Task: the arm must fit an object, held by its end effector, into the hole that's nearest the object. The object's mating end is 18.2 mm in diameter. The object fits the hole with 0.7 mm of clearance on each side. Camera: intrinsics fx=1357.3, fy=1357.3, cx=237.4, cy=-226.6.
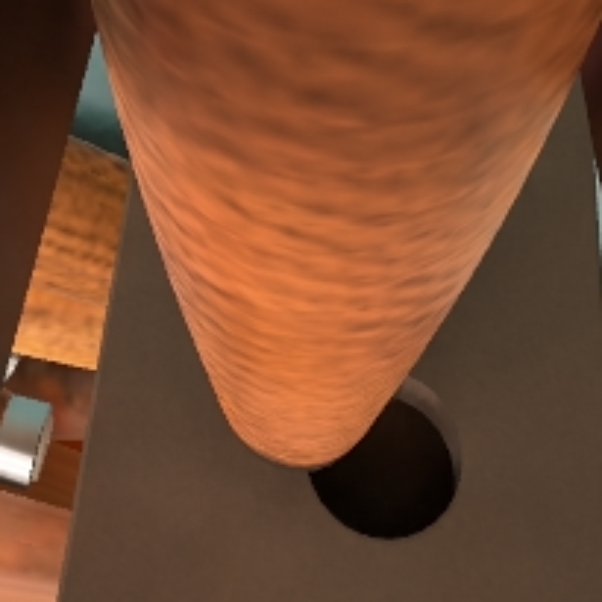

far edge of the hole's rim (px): [389, 370]
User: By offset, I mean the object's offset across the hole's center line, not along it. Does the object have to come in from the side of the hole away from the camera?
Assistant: Yes
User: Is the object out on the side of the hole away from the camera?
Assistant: Yes
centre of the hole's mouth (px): [383, 451]
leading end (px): [297, 397]
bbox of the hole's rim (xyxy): [305, 369, 462, 538]
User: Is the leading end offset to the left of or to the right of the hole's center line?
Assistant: left
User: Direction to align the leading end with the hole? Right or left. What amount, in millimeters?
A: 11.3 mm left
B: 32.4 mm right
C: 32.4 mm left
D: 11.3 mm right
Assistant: D
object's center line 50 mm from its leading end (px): [309, 277]
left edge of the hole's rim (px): [305, 438]
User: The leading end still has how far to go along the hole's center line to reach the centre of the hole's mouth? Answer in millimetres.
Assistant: Unclear from nearly end-on: probably 0 to 17 mm. A side view would help.
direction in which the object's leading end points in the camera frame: [0.01, 0.60, 0.80]
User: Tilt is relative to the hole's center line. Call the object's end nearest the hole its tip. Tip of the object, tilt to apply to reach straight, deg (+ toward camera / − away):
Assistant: 4°
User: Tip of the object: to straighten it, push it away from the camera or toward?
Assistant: Toward
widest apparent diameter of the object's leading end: 147 px
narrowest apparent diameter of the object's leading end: 135 px
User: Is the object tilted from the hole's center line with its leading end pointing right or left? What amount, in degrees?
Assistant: left, 2°
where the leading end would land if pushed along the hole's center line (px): [297, 406]
